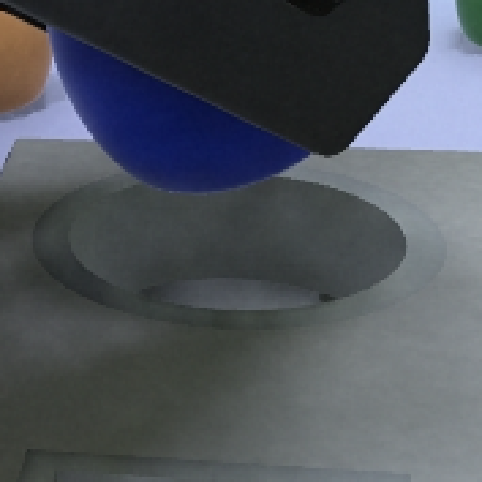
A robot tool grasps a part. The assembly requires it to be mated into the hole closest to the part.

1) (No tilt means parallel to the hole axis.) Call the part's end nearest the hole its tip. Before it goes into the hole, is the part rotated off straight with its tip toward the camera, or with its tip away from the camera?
It's rotated with its tip away from the camera.
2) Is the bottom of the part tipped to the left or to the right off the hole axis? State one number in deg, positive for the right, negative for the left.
19
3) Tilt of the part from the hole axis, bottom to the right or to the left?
Right
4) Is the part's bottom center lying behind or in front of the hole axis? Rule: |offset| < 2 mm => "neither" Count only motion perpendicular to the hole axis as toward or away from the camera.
neither
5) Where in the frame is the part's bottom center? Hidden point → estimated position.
[240, 118]
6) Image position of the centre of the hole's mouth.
[235, 235]
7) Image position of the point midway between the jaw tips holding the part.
[270, 60]
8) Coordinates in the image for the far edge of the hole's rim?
[236, 173]
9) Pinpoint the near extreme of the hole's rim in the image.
[234, 310]
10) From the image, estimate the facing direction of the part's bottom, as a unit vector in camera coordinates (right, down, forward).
[0.39, 0.78, 0.50]
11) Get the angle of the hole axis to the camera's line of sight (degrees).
66°
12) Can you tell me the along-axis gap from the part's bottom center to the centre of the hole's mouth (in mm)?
12.4 mm
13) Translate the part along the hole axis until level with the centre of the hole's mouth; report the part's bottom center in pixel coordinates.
[238, 235]
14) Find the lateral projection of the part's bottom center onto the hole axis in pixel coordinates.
[237, 118]
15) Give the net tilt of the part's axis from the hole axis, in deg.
25°
